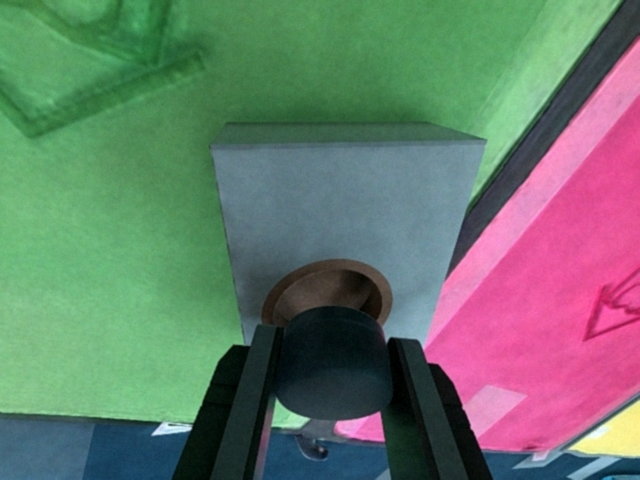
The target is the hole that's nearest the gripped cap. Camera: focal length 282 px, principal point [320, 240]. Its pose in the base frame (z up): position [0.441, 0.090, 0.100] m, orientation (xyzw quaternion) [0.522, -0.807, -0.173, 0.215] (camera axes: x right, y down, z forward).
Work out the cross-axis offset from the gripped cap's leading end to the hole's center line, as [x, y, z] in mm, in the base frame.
[0.2, -0.6, 0.0]

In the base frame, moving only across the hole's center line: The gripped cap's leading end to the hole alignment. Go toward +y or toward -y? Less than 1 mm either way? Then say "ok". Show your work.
Move to the right ≈ 0.5 mm, along [-0.17, -0.98, 0.00]
Move further from the camera ≈ -0.3 mm, along [-0.98, 0.17, 0.00]
y: 0.5 × -0.98 + -0.3 × 0.17 = -0.5 mm
Answer: ok

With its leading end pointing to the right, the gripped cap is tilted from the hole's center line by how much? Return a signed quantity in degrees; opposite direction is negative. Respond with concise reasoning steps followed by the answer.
Leading end at [333, 336]
10 mm back along its center line: [333, 369]
If it were straight, that would be at [341, 366]
The difference has a component of 7.9 px to the left
At about 3.79 px/mm, that's 7.9 / 3.79 = 2.1 mm
Its tail end leans asin(2.1 / 10) = 12° that way, so its leading end points to the right
Answer: 12

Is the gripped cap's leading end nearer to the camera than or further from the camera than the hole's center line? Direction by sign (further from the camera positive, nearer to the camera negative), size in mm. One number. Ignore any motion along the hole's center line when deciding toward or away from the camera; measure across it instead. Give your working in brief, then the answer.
Leading end at [333, 336], hole at [329, 313]
Gap along the axis ≈ 8.6 mm
Pushed straight in, it lands at [327, 314]
Its miss has a component of 0.6 px further from the camera
Scale that way ≈ 2.22 px/mm
Offset = 0.6 / 2.22 = 0.3 mm
Answer: 0.3

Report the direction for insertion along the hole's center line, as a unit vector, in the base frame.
[0.00, 0.00, -1.00]

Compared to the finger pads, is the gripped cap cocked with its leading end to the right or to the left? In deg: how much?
1° left

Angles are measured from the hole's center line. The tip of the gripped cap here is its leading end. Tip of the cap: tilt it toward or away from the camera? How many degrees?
Away, 6°

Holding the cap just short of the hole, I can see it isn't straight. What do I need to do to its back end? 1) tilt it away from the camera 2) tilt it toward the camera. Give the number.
2

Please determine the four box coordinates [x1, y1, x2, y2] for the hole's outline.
[273, 269, 382, 350]

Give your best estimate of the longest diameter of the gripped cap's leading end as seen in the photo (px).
101

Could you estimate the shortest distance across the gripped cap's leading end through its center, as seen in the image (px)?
57

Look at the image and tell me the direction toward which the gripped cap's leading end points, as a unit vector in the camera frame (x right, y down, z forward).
[0.02, -0.62, 0.78]
